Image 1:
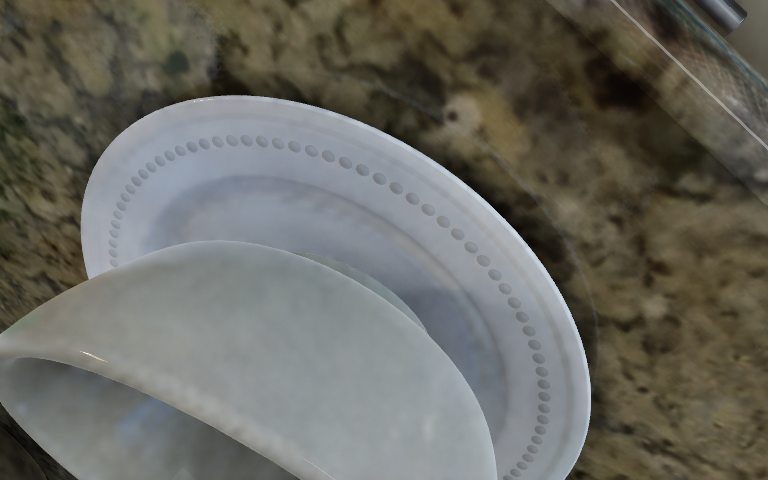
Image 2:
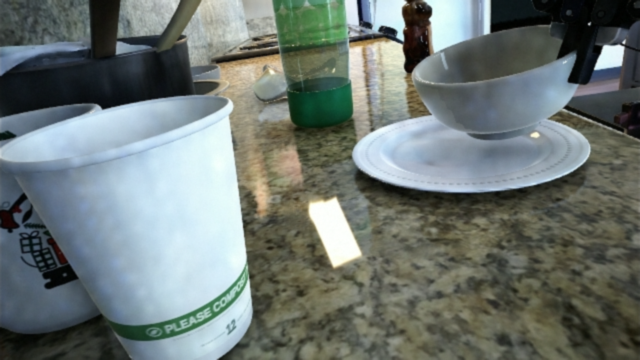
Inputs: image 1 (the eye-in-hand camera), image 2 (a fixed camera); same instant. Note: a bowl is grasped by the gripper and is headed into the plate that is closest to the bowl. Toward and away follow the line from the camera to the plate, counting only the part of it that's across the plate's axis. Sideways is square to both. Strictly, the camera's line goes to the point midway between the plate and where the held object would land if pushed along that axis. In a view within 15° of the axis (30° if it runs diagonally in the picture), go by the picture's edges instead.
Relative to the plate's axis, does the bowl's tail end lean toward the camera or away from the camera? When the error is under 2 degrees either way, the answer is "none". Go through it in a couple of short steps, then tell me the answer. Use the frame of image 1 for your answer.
If it were straight, the bowl would be seen about 50° from end-on
It's seen about 60° from end-on
Its tail end leans 60 - 50 = 10° away from the camera, so its leading end points toward the camera
=> Away

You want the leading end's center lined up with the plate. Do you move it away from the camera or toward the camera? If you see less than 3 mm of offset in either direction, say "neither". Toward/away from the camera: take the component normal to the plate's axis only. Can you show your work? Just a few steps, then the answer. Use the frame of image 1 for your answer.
Image 1: leading end at [340, 326], plate at [317, 355]
Image 2: leading end at [501, 124], plate at [466, 143]
Let g be the gap along the axis, d the offset away from image 1's camera, and s the offset to the right in image 1
s ≈ 0.9 mm
In image 1 it looks -10.9 mm out along the axis: 0.8 g + 0.6 d = -10.9
In image 2 it looks 15.6 mm out along the axis: 0.94 g - 0.17 d - 0.3 s = 15.6
Solving: g = 11.0 mm, d = -32.8 mm
=> Away
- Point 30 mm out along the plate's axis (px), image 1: [274, 421]
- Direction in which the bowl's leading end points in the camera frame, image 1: [0.41, -0.66, 0.63]
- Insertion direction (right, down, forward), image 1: [0.37, -0.54, 0.75]
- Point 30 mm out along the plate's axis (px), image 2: [465, 109]
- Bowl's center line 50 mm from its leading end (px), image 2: [495, 68]
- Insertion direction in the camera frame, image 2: [0.14, 0.91, 0.39]
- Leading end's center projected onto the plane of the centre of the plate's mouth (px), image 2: [501, 136]
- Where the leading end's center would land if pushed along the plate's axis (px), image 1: [355, 303]

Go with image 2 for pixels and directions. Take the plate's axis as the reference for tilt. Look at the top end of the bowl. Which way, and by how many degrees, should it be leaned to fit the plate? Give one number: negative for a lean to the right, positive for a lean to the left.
-7°
